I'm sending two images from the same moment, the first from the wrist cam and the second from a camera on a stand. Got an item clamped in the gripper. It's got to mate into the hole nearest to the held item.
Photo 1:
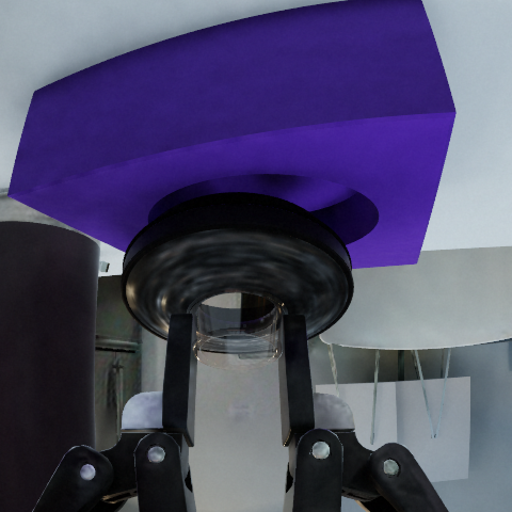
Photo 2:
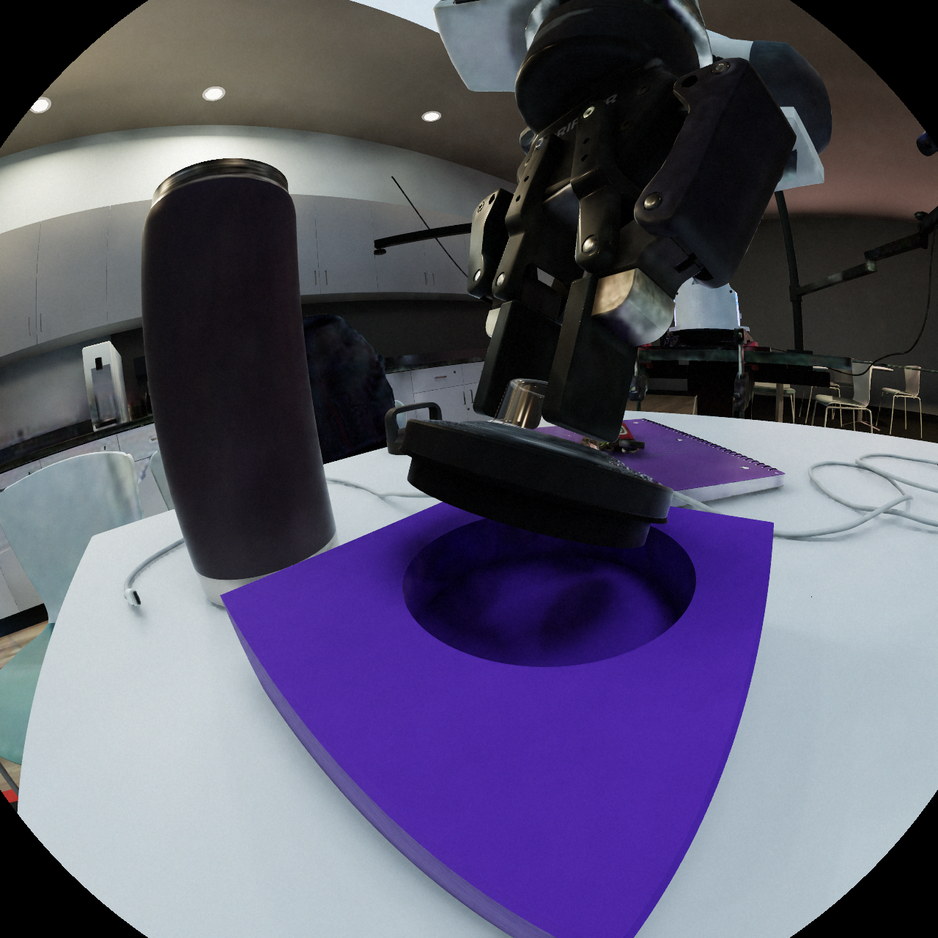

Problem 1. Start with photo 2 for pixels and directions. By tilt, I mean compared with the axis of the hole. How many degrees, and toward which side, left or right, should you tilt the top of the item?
18 degrees, left

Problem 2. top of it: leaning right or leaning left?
right

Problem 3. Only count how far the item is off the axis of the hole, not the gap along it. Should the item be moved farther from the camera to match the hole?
No

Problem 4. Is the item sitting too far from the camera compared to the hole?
Yes

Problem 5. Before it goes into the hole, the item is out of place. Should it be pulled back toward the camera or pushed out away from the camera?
Pulled back

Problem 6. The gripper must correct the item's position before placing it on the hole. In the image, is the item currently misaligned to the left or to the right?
To the left

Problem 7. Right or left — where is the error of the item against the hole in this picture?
Left

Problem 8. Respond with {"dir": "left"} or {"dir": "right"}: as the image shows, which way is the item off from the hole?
{"dir": "left"}

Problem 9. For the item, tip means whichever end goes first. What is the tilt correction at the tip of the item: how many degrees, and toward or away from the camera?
14° away from the camera

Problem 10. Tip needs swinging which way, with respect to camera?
Away from the camera.

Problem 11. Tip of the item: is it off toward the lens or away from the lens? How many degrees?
Toward the lens, 14°
